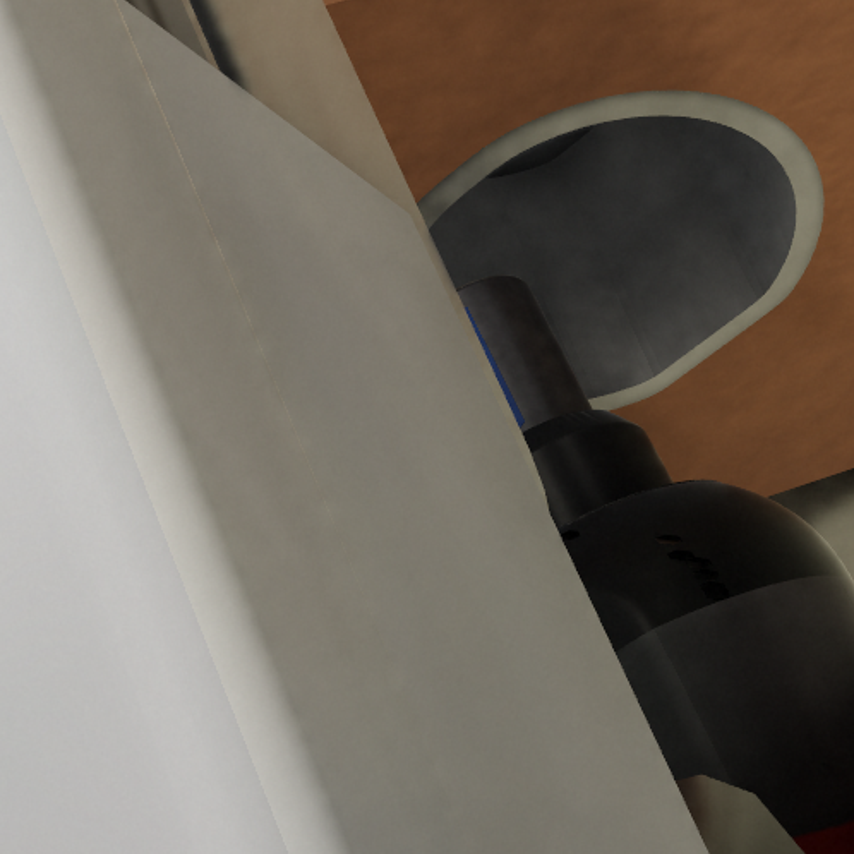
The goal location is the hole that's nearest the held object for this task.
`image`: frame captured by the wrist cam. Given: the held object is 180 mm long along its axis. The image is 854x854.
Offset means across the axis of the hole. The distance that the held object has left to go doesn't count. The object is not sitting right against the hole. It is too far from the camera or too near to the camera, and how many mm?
Too near to the camera, by 5.7 mm.
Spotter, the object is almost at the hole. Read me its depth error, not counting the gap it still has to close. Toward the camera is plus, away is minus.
+5.7 mm
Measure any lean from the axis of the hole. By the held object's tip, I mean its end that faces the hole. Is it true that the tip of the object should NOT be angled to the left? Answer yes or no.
yes
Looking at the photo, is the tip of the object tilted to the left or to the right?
To the left.
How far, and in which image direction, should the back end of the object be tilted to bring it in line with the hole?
4° to the left
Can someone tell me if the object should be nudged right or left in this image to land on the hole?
It should be nudged right.
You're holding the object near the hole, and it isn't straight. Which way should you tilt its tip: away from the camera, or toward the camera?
away
